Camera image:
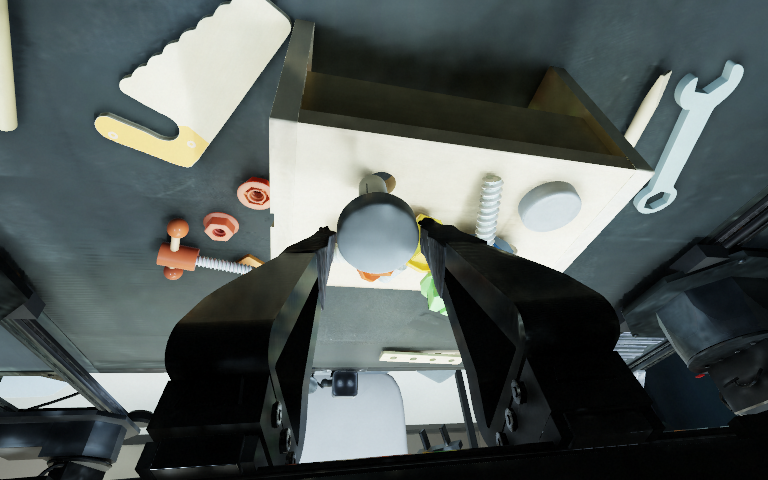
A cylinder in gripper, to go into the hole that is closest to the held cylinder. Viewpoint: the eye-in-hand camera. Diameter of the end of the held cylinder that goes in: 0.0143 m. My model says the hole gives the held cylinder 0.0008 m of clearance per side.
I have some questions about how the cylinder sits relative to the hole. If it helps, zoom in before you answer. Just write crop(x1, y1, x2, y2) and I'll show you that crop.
crop(300, 130, 440, 270)
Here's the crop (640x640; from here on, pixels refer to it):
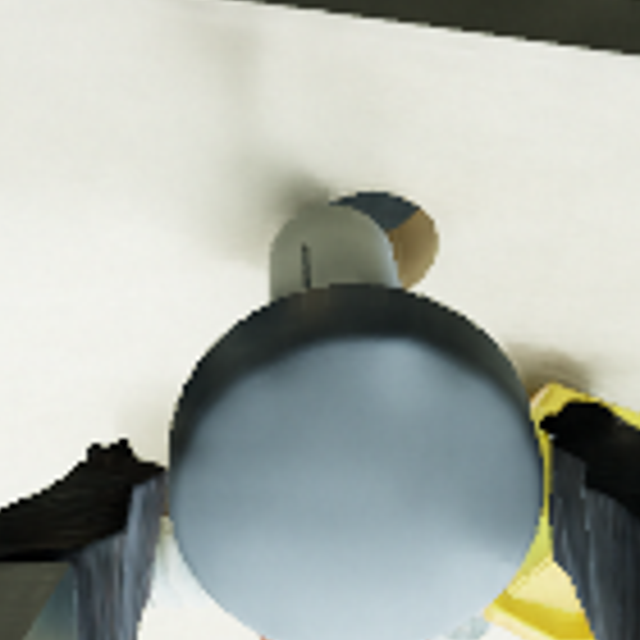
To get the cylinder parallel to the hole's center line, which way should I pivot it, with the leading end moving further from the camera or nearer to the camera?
Nearer
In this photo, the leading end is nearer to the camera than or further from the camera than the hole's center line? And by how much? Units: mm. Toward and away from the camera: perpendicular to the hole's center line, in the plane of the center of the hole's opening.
Nearer, 1.9 mm
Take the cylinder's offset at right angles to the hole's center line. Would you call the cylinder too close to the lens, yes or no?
Yes
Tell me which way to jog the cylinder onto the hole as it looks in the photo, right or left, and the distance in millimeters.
Right, 4.5 millimeters
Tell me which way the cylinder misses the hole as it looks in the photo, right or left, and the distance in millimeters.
Left, 4.5 millimeters
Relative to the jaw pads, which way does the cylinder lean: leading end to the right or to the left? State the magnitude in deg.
0°
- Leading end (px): (330, 263)
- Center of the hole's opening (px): (369, 248)
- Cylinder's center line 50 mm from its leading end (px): (355, 478)
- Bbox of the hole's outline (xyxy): [298, 191, 438, 300]
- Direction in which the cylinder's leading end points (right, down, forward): [-0.07, -0.50, 0.87]
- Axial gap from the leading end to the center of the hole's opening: 4.1 mm
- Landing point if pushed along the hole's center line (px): (328, 239)
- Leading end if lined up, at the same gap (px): (371, 271)
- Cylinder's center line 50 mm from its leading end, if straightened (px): (363, 616)
